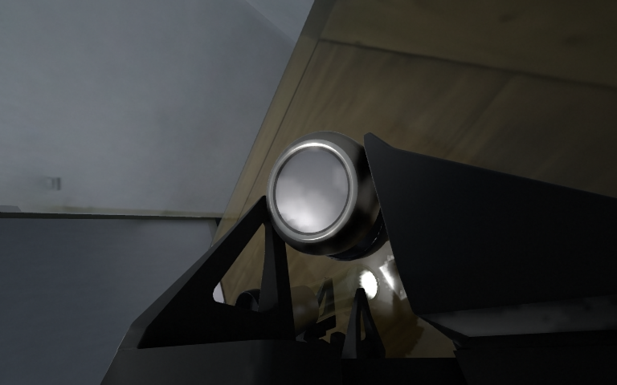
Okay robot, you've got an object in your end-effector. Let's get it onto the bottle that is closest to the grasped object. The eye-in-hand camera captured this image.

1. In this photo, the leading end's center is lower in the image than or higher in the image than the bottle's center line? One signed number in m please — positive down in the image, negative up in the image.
-0.007
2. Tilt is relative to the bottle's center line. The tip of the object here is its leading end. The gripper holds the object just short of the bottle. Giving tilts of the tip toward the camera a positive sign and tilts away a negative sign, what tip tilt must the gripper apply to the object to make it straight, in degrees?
+15°
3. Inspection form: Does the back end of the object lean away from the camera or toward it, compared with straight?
The back end leans 15° toward the camera.
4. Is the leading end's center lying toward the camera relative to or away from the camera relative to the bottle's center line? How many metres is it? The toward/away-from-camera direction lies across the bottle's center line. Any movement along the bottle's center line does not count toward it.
Away, 0.002 m
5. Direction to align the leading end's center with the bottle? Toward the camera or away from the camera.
Toward
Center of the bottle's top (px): [336, 207]
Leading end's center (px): [319, 192]
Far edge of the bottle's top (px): [302, 202]
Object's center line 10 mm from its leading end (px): [309, 190]
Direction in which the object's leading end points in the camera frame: [0.52, 0.12, 0.84]
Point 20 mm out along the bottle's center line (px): [312, 205]
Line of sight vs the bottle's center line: 38 degrees
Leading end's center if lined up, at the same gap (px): [320, 205]
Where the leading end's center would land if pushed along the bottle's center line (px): [336, 195]
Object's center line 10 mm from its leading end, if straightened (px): [305, 190]
